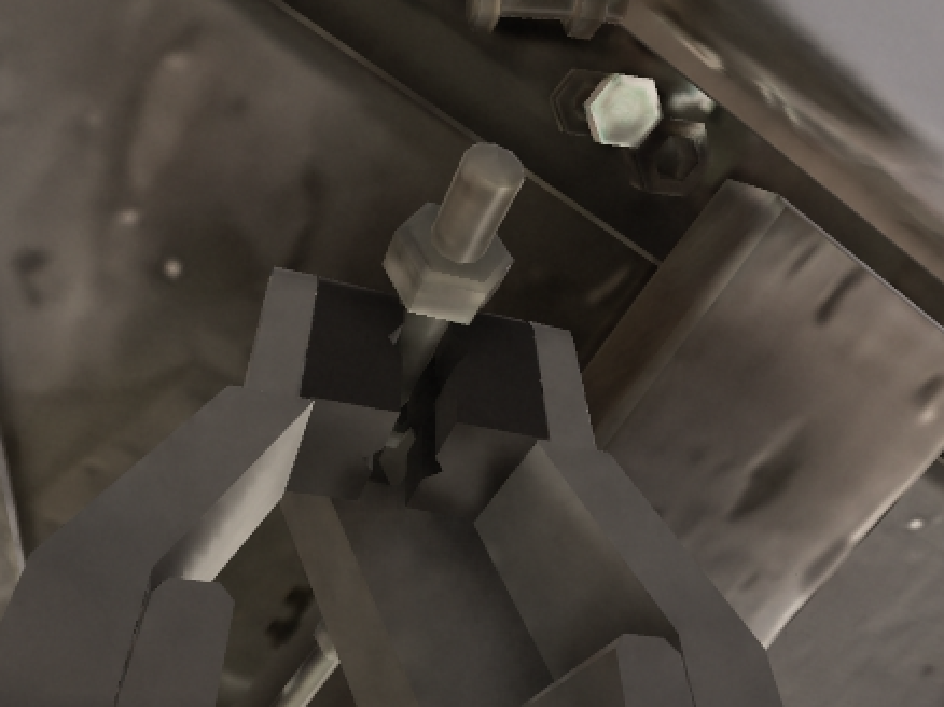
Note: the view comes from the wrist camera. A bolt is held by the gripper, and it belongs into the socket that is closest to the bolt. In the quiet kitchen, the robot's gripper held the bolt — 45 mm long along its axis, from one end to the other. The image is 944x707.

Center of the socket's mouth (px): (377, 444)
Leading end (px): (375, 409)
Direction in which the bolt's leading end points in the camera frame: [-0.29, 0.65, 0.71]

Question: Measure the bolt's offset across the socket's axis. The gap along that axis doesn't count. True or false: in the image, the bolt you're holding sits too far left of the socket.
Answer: True

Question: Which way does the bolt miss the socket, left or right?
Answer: left

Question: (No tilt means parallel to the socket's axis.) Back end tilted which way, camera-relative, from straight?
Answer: Toward the camera.

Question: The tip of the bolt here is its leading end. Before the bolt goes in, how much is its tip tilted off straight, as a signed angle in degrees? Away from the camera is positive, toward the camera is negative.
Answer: +3°
